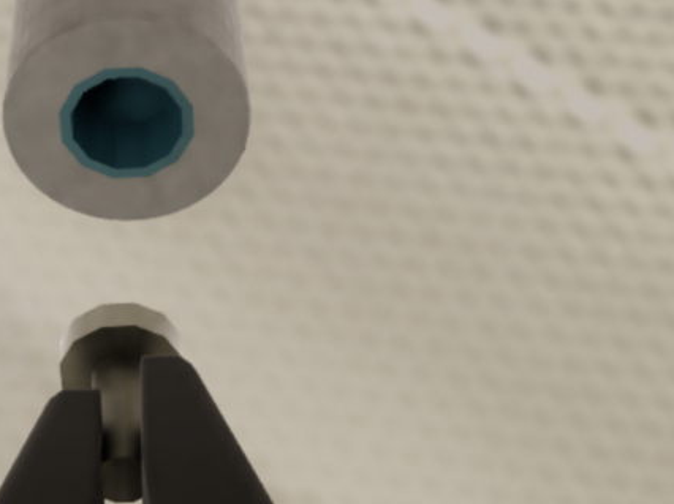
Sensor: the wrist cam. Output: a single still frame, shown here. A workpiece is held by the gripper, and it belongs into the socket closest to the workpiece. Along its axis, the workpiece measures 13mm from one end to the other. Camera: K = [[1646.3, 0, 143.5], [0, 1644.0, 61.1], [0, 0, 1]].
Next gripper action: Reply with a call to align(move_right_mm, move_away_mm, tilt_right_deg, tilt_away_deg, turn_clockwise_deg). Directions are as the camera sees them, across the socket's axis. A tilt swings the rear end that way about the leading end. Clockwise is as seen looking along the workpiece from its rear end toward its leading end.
align(0.3, 2.4, -1, 1, 0)
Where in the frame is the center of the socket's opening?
[126, 123]
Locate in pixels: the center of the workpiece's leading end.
[121, 349]
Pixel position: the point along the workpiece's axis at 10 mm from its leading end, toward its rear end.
[122, 447]
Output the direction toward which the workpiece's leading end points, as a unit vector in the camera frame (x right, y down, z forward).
[-0.02, -0.52, 0.85]
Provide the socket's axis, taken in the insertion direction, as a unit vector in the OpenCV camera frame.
[0.00, -0.54, 0.84]
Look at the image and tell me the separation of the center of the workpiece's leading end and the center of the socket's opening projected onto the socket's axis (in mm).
32.9 mm
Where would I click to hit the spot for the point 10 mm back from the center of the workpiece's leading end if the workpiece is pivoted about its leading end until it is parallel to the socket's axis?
[120, 449]
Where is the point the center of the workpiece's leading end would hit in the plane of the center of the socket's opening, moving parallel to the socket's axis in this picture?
[124, 101]
